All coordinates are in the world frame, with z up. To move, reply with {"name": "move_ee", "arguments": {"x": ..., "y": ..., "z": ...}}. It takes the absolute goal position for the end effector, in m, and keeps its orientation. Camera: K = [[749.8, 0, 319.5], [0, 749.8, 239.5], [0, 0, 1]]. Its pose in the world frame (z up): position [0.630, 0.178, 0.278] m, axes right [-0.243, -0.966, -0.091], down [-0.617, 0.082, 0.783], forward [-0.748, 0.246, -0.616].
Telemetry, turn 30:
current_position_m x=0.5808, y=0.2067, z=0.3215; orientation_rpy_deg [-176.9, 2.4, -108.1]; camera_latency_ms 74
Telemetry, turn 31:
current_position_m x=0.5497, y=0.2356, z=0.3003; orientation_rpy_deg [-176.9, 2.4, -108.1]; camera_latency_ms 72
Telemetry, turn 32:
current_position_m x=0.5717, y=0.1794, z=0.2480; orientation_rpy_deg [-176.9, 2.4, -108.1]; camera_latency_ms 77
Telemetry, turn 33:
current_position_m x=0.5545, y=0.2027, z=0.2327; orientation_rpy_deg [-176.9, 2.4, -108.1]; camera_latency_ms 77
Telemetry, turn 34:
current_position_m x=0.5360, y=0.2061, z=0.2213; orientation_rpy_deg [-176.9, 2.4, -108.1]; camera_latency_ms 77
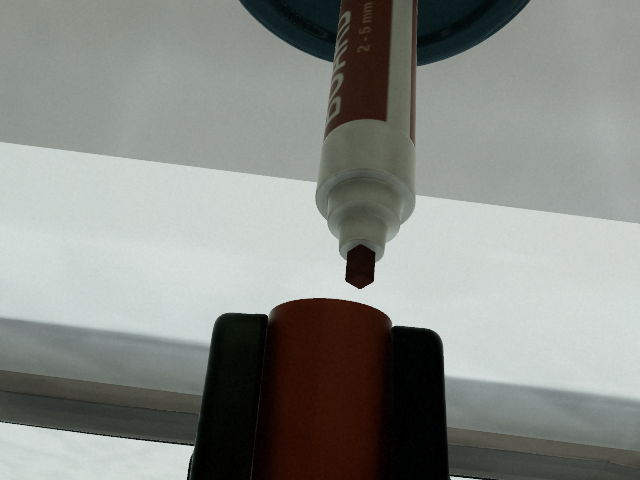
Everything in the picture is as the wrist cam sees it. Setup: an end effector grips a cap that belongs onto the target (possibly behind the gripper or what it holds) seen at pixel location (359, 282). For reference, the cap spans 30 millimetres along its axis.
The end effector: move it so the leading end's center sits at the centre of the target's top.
{"name": "move_ee", "arguments": {"x": 0.5285, "y": 0.2040, "z": 0.2095}}

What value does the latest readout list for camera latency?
77 ms

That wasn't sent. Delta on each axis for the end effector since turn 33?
x=-0.0185, y=0.0034, z=-0.0114
